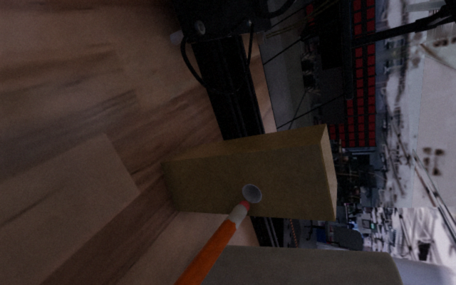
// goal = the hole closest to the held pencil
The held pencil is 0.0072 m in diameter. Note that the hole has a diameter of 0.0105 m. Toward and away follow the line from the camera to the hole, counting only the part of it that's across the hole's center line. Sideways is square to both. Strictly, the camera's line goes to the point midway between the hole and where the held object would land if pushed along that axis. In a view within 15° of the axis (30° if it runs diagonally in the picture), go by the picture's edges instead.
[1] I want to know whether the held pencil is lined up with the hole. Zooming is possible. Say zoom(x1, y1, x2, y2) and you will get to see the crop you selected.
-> zoom(200, 160, 300, 260)
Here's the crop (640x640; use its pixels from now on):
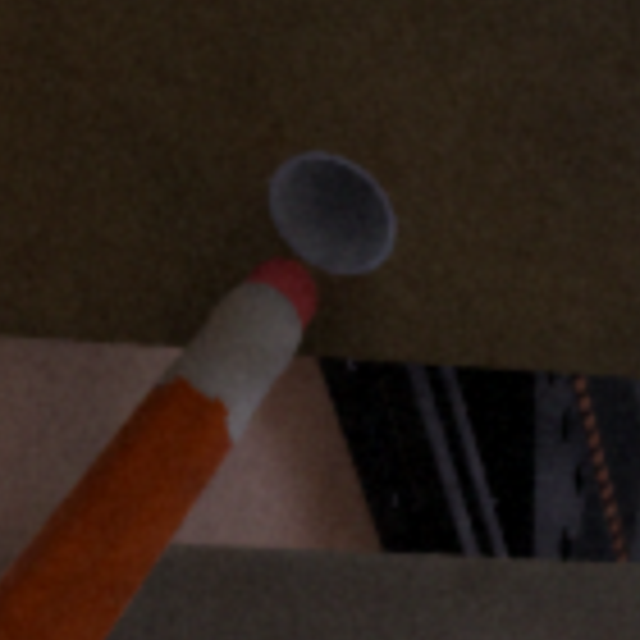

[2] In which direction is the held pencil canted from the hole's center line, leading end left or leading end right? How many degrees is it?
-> Left, 0.1°

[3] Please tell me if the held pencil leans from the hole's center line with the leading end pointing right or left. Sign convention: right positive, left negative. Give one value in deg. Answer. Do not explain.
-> -0.1

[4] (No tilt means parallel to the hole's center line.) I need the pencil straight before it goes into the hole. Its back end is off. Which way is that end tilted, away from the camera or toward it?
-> Toward the camera.

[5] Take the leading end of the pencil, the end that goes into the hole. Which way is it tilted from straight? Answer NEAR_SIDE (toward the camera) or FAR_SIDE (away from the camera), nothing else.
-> FAR_SIDE

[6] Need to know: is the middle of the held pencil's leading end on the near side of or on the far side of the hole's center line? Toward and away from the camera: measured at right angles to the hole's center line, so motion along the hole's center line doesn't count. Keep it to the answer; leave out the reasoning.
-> Far side

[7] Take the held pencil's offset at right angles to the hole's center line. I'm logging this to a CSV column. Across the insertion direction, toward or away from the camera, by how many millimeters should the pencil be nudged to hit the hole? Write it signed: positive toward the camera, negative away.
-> 6

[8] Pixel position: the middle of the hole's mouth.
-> [330, 213]

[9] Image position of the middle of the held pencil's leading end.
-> [288, 285]

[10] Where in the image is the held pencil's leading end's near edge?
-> [305, 262]

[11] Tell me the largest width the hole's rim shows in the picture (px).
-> 126 px

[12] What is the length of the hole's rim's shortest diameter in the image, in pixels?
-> 96 px

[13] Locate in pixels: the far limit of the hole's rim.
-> [302, 251]

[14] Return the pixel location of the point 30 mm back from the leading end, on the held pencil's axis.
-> [116, 521]

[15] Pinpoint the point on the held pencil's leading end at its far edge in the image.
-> [271, 307]

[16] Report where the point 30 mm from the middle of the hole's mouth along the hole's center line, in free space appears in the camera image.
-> [162, 440]

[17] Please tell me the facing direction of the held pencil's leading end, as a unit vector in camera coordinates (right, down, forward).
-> [0.45, -0.26, 0.85]

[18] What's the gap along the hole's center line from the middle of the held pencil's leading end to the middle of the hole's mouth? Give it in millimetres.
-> 4 mm

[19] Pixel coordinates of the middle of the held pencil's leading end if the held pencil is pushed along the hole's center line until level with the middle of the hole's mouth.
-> [304, 263]
